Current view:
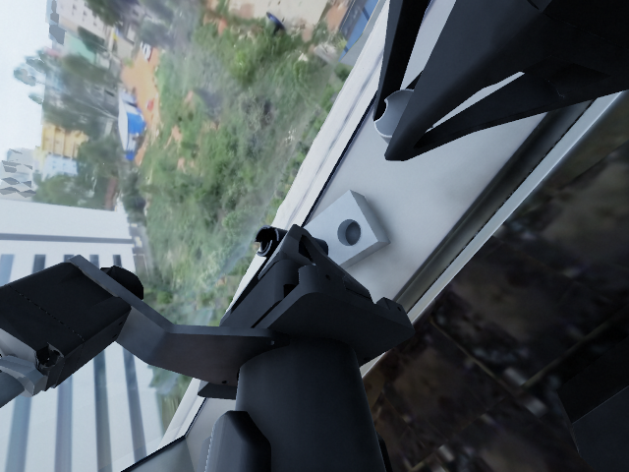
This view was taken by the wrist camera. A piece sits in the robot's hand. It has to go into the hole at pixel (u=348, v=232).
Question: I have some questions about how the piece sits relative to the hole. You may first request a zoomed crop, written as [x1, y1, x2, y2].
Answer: [220, 170, 360, 310]
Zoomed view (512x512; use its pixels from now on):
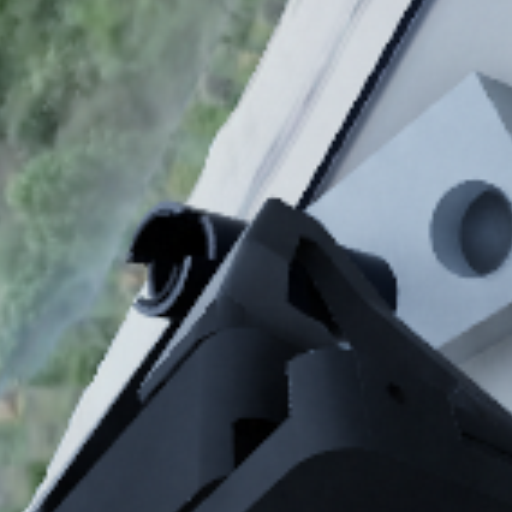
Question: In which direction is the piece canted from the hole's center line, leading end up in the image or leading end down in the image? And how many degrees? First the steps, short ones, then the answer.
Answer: Leading end at (364, 300)
50 mm back along its center line: (200, 266)
If it were straight, that would be at (214, 297)
The difference has a component of 28.2 px up in the image
At about 4.86 px/mm, that's 28.2 / 4.86 = 5.8 mm
Its rear end leans asin(5.8 / 50) = 7° that way, so its leading end points down in the image
Final answer: Down, 7°
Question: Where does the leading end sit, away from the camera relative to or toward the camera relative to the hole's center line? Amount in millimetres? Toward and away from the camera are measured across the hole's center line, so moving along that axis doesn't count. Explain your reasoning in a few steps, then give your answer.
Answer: Leading end at (364, 300), hole at (471, 229)
Gap along the axis ≈ 13.9 mm
Pushed straight in, it lands at (396, 301)
Its miss has a component of 68.7 px away from the camera
Scale that way ≈ 3.29 px/mm
Offset = 68.7 / 3.29 = 20.9 mm
Final answer: Away, 20.9 mm
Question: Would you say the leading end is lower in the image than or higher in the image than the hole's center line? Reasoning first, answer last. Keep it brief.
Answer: Leading end at (364, 300), hole at (471, 229)
Gap along the axis ≈ 13.9 mm
Pushed straight in, it lands at (396, 301)
Its miss has a component of 77.8 px down in the image
Scale that way ≈ 3.9 px/mm
Offset = 77.8 / 3.9 = 19.9 mm
Final answer: Lower
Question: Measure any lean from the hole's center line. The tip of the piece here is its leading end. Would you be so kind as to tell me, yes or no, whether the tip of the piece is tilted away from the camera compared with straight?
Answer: No
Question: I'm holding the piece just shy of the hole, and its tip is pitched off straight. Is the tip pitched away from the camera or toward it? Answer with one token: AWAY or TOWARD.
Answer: TOWARD
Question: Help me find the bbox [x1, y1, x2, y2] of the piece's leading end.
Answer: [331, 254, 400, 347]
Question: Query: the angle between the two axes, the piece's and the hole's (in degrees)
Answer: 9°
